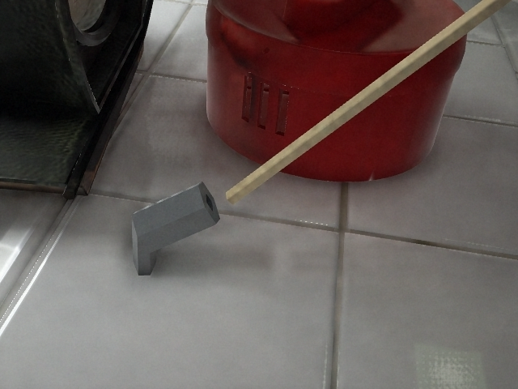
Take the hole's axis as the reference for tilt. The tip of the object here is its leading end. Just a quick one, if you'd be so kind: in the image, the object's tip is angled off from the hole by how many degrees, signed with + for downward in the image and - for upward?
+12°
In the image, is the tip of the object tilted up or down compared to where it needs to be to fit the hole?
down
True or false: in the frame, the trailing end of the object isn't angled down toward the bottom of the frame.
True
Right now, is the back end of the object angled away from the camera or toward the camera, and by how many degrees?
Toward the camera, 9 degrees
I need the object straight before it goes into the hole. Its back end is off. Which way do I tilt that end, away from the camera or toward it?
Away from the camera.
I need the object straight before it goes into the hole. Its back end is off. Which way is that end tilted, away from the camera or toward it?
Toward the camera.
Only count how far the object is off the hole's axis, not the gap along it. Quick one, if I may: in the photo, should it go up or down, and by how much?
Up, 1.6 mm
